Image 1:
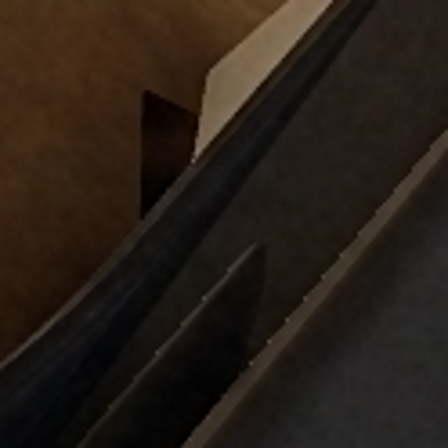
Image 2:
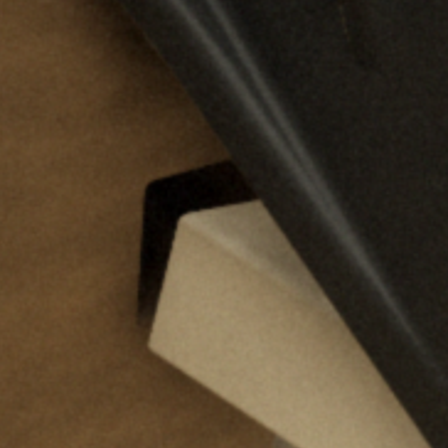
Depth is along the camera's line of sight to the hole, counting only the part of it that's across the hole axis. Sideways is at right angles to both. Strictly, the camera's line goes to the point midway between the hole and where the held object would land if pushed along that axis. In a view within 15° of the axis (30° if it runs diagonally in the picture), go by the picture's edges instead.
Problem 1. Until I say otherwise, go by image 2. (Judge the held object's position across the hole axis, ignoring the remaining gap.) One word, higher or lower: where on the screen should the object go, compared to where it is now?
higher

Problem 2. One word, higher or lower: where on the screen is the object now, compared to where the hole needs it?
lower

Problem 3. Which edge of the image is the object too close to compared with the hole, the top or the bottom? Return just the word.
bottom

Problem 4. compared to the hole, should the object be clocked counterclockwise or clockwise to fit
counterclockwise

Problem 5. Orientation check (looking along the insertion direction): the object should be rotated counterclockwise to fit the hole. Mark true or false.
True

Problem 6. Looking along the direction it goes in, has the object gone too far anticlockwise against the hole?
No
